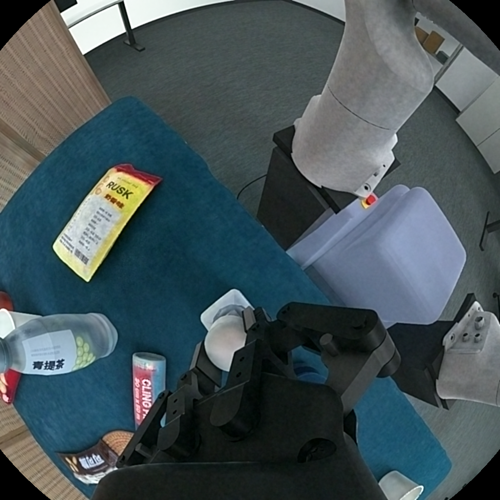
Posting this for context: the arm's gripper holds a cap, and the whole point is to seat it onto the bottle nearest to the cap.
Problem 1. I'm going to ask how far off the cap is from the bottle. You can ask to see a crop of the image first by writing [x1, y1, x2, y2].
[190, 300, 290, 400]
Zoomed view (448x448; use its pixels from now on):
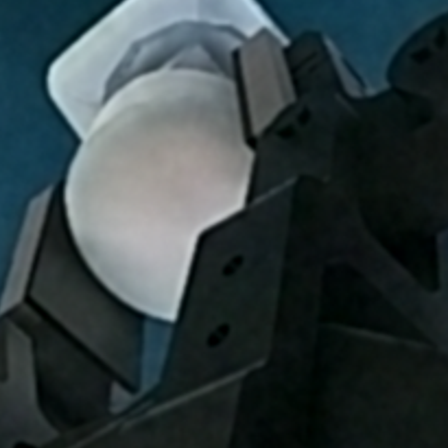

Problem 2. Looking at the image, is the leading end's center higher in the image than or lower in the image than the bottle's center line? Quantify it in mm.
9.1 mm lower

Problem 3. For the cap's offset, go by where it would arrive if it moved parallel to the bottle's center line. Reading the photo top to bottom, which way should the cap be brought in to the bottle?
Toward the top

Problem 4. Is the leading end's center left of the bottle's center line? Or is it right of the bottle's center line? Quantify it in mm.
0.9 mm left

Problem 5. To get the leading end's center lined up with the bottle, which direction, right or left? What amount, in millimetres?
0.9 mm right

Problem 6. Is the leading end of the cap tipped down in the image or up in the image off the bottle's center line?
up

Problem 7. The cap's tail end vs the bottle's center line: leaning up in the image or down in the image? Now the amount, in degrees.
11° down

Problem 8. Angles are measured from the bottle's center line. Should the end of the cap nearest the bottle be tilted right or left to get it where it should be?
left

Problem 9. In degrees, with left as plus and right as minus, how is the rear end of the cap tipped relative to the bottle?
+5°
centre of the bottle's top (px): [197, 117]
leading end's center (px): [191, 177]
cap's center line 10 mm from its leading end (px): [184, 201]
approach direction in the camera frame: [-0.06, 0.22, 0.97]
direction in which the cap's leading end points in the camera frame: [0.03, 0.03, 1.00]
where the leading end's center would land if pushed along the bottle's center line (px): [192, 171]
